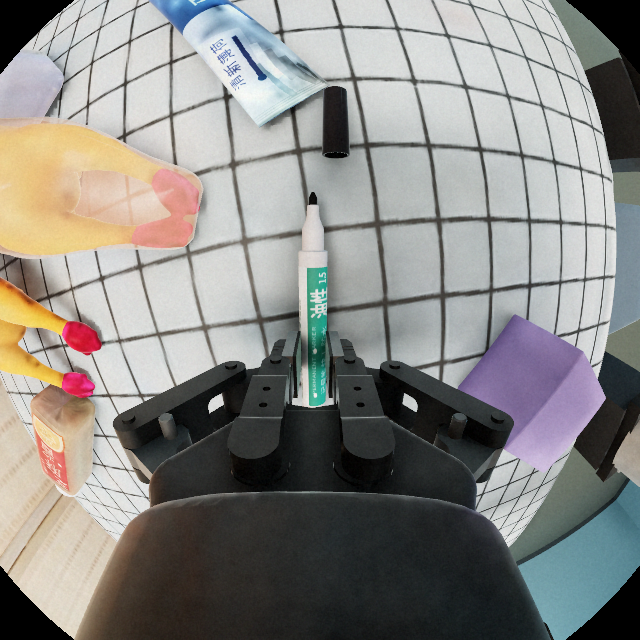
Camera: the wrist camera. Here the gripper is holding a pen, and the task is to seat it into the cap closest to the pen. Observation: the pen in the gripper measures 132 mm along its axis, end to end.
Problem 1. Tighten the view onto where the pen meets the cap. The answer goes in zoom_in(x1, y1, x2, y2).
zoom_in(260, 120, 380, 240)
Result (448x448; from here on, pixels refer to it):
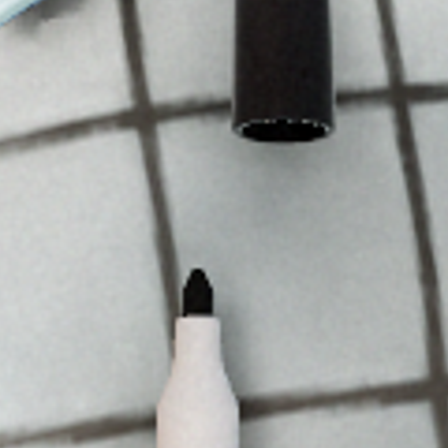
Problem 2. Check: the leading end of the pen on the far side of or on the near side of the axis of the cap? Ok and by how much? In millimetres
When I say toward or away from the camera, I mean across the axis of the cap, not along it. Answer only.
3.1 mm to the near side
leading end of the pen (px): [197, 269]
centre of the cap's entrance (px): [283, 131]
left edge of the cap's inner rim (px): [241, 131]
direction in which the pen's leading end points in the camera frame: [0.00, -0.96, -0.29]
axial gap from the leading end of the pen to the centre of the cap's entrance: 21.4 mm
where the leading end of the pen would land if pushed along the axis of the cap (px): [197, 126]
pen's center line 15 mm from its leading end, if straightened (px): [198, 373]
